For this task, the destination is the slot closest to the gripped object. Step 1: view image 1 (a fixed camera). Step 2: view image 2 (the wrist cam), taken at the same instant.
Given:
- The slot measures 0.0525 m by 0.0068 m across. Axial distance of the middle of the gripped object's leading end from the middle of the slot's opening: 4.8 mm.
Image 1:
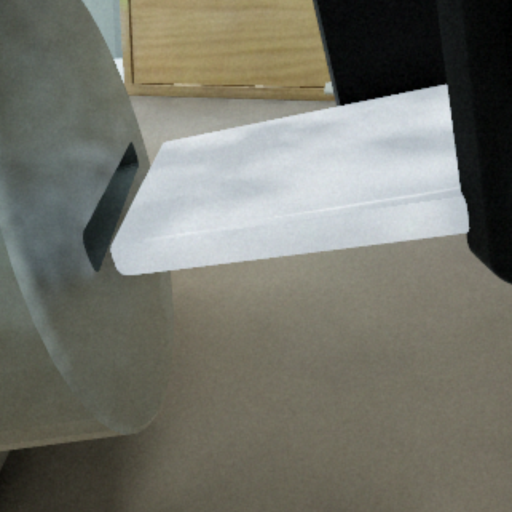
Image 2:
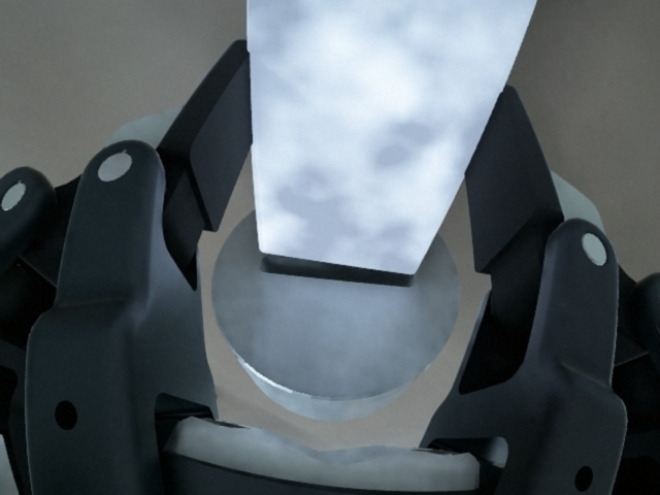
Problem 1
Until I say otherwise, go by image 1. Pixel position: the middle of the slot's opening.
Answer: (119,188)

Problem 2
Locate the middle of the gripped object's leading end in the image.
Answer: (144,192)

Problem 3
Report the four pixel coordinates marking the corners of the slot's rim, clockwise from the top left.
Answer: (131,139), (139,163), (96,277), (80,237)

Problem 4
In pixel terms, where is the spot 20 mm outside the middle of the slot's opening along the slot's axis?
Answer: (216,165)

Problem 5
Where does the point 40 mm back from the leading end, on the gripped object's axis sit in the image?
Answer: (356,154)

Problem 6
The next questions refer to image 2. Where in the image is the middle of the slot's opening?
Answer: (336,271)

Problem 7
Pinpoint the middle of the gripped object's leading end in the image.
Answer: (338,258)

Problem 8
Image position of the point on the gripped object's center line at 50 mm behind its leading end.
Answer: (365,126)

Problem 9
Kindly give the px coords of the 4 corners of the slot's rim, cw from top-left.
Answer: (262,255), (413,270), (414,287), (258,271)

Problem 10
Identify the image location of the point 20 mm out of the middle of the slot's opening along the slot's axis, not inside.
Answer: (338,234)

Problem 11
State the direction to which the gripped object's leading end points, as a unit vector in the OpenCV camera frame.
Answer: [-0.10, 0.61, 0.79]

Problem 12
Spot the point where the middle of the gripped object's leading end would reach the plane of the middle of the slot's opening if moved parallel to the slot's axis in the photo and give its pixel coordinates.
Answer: (337,266)

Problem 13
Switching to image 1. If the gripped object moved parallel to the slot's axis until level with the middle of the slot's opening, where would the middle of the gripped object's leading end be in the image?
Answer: (122,197)

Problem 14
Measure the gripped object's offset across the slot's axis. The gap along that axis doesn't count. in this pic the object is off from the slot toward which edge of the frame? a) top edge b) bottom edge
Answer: b

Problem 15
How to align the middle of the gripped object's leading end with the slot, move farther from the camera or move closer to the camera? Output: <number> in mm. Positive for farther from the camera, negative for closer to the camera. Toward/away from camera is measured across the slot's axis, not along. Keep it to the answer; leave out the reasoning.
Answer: 0

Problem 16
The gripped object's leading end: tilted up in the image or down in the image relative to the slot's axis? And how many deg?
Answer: Up, 3 deg

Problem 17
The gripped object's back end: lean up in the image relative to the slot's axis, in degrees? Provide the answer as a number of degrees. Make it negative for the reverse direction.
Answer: -3

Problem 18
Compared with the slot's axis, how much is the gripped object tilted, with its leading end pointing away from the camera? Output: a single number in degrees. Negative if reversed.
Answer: +4

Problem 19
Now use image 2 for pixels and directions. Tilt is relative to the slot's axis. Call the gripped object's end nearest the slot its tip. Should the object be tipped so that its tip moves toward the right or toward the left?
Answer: Its tip should move toward the right.

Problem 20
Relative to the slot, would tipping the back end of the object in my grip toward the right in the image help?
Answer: No
